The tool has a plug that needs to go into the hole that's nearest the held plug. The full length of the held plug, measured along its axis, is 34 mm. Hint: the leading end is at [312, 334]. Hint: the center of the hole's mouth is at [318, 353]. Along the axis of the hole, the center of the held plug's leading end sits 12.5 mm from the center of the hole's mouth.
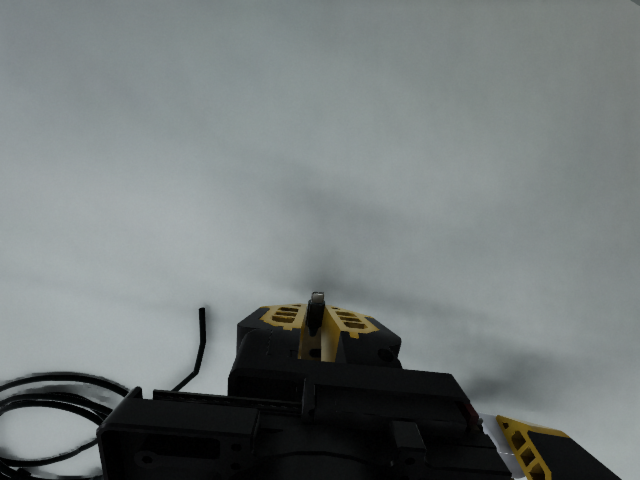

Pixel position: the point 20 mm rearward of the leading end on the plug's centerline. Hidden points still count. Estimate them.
[315, 310]

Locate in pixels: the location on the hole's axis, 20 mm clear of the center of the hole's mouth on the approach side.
[321, 329]

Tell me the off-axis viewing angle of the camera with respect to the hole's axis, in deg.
45

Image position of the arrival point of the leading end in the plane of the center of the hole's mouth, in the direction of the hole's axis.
[310, 348]

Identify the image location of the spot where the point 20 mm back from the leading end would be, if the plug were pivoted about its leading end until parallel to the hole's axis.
[315, 310]

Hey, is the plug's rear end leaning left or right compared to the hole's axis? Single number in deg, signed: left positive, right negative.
0

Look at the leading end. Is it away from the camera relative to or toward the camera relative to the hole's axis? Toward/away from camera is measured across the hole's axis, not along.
Away

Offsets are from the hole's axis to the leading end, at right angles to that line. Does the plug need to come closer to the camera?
Yes.

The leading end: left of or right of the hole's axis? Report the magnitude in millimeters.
6.0 mm left
